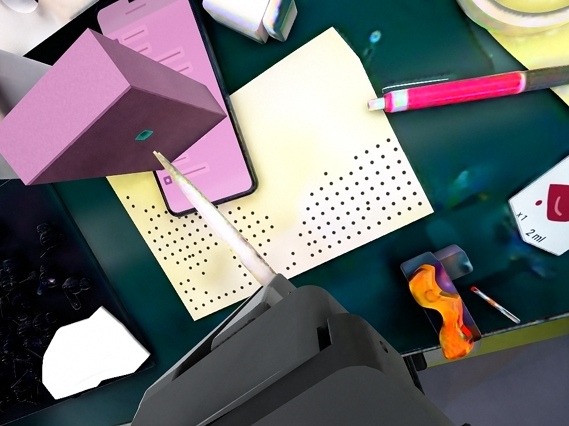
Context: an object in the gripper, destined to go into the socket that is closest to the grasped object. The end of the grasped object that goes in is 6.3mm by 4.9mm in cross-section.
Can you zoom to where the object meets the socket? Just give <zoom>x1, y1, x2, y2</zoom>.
<zoom>110, 110, 220, 220</zoom>
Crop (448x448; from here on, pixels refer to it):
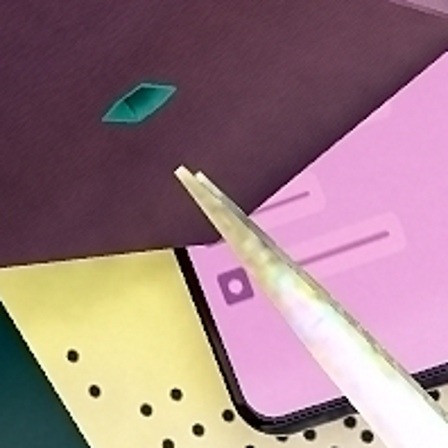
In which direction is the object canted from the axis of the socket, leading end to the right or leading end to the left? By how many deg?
left, 5°
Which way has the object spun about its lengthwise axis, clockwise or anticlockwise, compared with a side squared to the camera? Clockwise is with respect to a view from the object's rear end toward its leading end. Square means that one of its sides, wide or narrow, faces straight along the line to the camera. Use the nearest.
anticlockwise
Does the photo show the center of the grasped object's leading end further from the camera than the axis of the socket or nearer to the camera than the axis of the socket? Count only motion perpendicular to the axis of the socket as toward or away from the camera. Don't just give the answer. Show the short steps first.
Leading end at (187, 171), socket at (139, 103)
Gap along the axis ≈ 12.4 mm
Pushed straight in, it lands at (126, 88)
Its miss has a component of 19.7 px nearer to the camera
Scale that way ≈ 3.12 px/mm
Offset = 19.7 / 3.12 = 6.3 mm
Final answer: nearer
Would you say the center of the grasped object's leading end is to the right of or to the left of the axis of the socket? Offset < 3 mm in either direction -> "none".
none
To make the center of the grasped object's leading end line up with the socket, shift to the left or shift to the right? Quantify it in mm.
right, 0.3 mm
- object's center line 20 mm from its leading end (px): (295, 293)
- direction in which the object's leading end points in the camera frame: [-0.65, -0.76, -0.06]
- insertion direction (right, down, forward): [-0.58, -0.81, -0.07]
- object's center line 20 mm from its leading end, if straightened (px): (285, 302)
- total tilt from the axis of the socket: 5°
